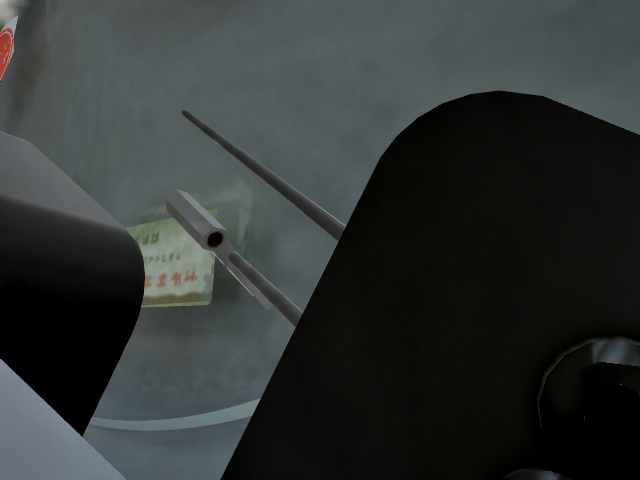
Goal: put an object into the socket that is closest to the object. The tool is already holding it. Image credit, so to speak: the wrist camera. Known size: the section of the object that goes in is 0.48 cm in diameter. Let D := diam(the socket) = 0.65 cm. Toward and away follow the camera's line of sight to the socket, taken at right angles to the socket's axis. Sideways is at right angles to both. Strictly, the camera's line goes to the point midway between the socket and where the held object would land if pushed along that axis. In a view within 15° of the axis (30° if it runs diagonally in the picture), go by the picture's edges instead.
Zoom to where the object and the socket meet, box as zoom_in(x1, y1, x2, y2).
zoom_in(170, 220, 280, 330)
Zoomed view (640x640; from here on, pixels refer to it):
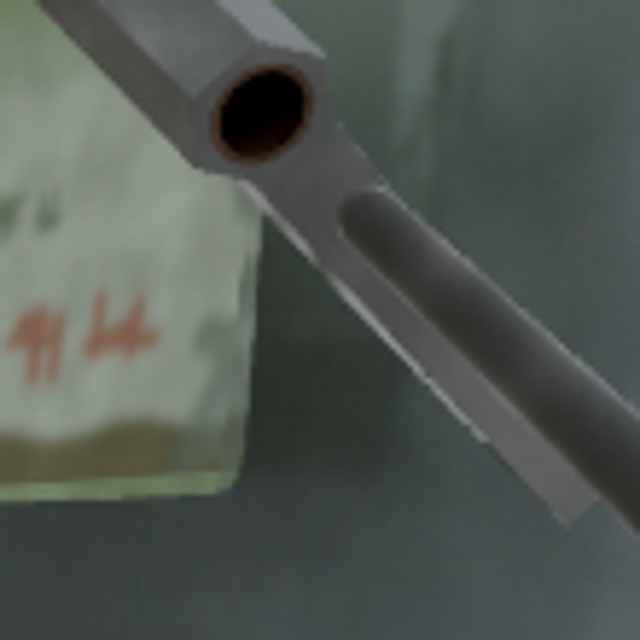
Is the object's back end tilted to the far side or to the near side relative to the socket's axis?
near side
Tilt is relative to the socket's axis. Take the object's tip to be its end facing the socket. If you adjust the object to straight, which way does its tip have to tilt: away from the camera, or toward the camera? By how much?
Toward the camera, 12.7 degrees
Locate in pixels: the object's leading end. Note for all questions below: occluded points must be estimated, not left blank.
(361, 210)
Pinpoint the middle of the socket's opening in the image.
(262, 114)
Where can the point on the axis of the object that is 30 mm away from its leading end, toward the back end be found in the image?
(535, 376)
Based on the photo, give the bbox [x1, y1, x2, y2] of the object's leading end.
[330, 179, 392, 241]
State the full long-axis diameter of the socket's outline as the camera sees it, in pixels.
96 px
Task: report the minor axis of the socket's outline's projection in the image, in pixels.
74 px
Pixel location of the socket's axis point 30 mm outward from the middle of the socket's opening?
(474, 326)
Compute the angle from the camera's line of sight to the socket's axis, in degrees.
39.1°
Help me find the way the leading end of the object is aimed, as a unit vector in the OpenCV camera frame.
[-0.46, -0.31, 0.84]
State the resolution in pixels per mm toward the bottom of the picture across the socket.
14.6
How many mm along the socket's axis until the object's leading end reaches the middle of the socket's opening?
14.8 mm
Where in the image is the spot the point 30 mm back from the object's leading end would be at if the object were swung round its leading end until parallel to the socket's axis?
(591, 440)
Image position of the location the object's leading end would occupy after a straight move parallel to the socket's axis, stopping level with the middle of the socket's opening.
(261, 110)
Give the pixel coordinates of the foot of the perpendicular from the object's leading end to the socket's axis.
(362, 214)
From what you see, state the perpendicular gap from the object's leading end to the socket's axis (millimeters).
0.3 mm
